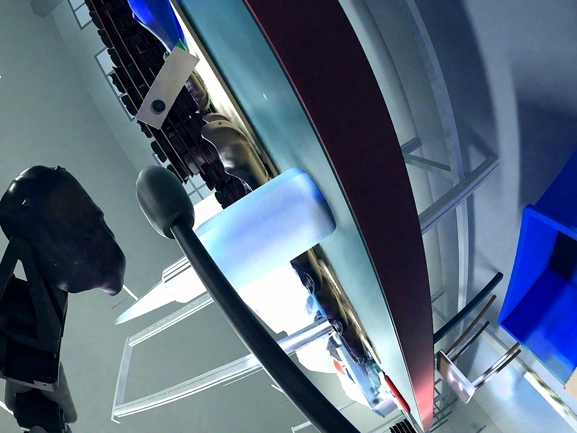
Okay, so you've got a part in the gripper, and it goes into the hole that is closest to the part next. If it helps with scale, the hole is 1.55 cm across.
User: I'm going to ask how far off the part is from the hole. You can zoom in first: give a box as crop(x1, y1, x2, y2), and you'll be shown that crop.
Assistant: crop(80, 30, 300, 250)
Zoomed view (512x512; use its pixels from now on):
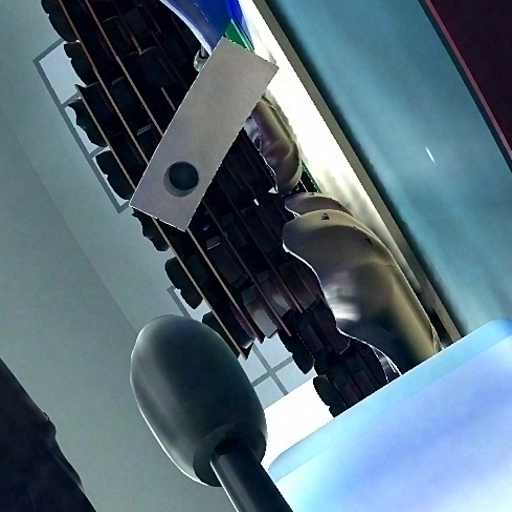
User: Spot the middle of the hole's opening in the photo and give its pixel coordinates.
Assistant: [180, 179]
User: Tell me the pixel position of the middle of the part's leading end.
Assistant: [165, 343]
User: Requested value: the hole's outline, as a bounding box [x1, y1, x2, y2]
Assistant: [163, 161, 198, 197]
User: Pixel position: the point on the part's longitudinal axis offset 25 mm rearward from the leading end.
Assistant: [218, 446]
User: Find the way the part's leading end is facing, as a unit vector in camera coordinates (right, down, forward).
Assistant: [-0.62, -0.58, 0.53]
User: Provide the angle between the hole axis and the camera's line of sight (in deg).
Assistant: 10°
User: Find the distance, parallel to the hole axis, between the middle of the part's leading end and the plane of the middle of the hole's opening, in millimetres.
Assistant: Unclear from nearly end-on: roughly 159 to 187 mm. A look from the side would help.
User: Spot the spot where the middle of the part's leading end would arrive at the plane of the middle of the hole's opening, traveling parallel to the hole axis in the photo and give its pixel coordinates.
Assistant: [217, 173]
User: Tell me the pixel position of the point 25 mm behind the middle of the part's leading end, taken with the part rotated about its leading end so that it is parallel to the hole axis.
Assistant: [145, 436]
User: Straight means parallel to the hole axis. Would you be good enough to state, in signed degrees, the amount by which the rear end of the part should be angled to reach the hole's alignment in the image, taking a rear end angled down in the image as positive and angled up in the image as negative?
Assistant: -10°
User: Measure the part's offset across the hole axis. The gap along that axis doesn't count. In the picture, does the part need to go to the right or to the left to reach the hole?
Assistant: It needs to go to the left.
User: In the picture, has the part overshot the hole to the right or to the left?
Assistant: It has overshot to the right.
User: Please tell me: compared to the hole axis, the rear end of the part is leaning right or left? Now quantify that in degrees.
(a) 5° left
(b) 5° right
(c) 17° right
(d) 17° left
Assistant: c
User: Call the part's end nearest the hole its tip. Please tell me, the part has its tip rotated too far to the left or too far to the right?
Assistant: Too far to the left.
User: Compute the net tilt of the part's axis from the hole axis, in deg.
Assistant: 20°
